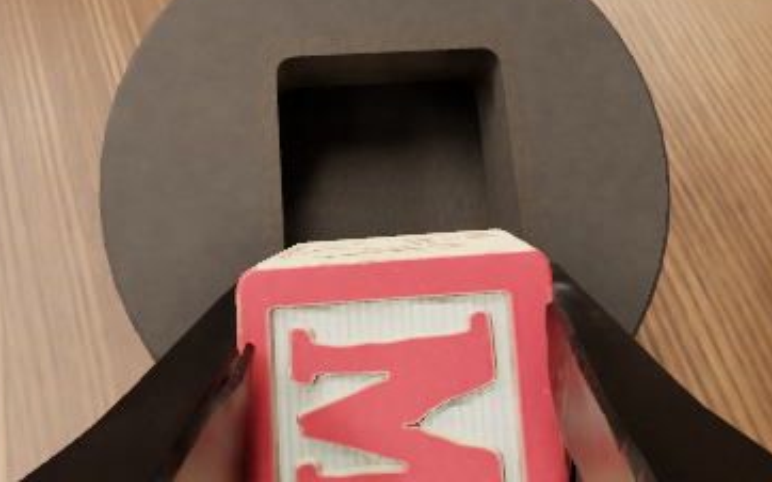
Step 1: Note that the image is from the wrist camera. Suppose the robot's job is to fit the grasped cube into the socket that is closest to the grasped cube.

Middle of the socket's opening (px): [399, 163]
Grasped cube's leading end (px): [407, 354]
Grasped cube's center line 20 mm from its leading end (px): [404, 394]
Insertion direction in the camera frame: [-0.15, 0.31, 0.94]
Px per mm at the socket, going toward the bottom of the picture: 6.6

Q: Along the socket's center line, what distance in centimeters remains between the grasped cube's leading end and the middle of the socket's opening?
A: Unclear from nearly end-on: about 0.30 to 1.70 cm. A look from the side would settle it.
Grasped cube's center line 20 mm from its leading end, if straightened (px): [433, 362]
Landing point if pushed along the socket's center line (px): [396, 352]

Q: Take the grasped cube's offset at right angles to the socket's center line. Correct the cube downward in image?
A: No

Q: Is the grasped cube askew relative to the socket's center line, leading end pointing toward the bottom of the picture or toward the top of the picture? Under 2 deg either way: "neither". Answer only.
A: Up

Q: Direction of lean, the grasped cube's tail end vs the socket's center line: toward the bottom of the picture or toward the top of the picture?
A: Down

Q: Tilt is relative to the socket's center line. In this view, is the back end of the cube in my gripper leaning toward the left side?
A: Yes

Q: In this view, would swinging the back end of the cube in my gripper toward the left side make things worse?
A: Yes

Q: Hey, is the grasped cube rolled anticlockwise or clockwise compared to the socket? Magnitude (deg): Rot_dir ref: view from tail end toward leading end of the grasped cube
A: 0.9 deg clockwise

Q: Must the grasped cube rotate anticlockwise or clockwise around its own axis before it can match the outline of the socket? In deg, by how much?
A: 0.9 deg anticlockwise
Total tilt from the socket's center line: 12.7 deg
